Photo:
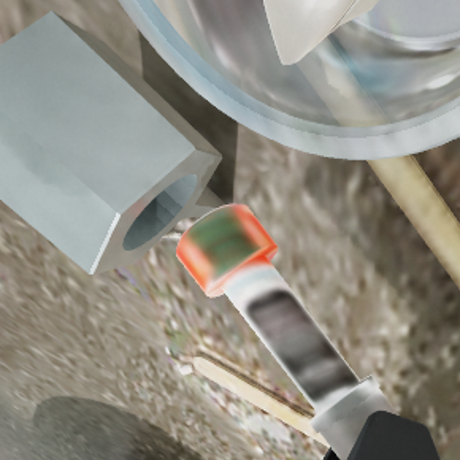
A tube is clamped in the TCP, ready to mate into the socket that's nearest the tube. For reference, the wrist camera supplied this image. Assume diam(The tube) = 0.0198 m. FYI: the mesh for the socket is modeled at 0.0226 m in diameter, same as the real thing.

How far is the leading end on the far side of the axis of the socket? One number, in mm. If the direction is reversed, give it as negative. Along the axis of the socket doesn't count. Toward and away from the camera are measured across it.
3.7
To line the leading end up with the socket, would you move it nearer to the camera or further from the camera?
nearer
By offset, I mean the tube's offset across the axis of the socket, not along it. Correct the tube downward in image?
Yes
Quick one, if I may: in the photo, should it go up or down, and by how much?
Down, 5.0 mm
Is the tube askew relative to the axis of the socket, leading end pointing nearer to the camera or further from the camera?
further
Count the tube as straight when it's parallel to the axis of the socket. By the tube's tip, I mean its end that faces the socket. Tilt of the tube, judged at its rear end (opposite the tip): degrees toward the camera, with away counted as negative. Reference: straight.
9°
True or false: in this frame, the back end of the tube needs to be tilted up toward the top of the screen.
True
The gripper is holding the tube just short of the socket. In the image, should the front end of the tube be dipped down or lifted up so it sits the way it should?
down
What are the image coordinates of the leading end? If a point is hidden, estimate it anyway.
(209, 227)
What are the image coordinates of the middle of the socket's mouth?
(161, 213)
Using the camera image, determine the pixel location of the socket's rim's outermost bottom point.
(125, 250)
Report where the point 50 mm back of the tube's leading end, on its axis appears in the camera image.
(340, 397)
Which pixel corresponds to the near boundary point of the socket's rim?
(148, 203)
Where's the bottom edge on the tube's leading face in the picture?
(174, 253)
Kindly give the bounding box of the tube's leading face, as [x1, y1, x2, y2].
[172, 199, 245, 254]
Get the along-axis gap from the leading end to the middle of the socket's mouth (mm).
8.8 mm
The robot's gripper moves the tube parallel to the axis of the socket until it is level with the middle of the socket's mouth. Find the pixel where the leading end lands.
(179, 200)
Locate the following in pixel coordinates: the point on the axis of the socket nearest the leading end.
(192, 241)
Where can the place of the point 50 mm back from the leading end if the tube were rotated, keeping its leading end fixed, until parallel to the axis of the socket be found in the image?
(365, 369)
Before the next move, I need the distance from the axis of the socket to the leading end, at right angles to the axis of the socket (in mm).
6.2 mm
